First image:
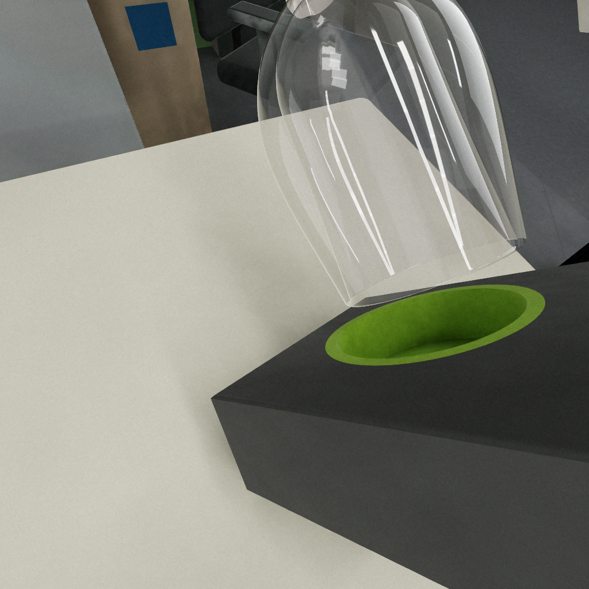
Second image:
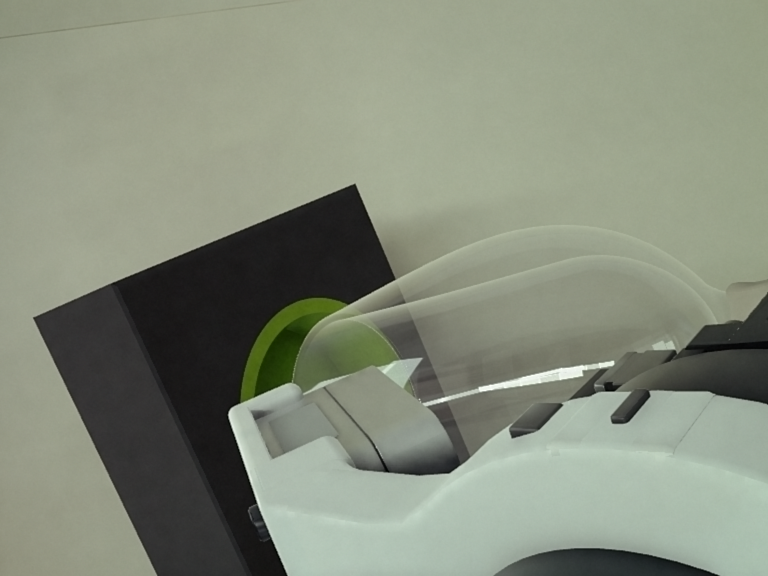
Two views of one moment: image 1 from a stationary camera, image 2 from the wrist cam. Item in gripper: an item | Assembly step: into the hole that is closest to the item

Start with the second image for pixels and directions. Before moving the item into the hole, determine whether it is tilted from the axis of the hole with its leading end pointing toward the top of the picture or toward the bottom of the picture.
down
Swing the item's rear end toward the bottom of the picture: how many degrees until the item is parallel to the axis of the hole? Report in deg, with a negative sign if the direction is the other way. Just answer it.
+2
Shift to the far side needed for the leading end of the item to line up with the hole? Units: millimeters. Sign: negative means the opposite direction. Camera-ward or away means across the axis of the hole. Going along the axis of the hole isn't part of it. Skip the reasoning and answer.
+8
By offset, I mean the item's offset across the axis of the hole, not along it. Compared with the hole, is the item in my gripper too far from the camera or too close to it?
It's too close to the camera.
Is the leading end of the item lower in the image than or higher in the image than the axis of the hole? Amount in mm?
0 mm
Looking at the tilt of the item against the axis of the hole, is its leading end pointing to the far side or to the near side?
near side
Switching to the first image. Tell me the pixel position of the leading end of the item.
(426, 273)
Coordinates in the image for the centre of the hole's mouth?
(420, 318)
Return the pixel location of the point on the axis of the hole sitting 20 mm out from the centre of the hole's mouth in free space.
(405, 266)
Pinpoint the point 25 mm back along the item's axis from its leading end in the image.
(398, 203)
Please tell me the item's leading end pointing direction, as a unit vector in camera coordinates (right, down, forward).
[0.40, 0.92, 0.06]
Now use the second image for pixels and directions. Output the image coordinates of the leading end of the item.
(363, 417)
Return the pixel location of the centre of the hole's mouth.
(339, 421)
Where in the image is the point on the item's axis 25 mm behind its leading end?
(441, 398)
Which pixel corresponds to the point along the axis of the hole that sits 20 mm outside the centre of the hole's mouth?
(392, 411)
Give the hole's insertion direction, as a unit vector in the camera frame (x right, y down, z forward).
[-0.75, 0.24, 0.61]
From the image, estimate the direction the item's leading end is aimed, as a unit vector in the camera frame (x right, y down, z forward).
[-0.80, 0.27, 0.54]
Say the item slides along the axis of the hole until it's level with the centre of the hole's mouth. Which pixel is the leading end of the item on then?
(320, 426)
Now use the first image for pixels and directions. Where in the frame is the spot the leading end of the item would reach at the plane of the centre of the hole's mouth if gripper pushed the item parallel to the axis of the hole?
(440, 319)
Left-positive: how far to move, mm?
6 mm
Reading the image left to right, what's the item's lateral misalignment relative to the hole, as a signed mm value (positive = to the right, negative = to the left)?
+6 mm
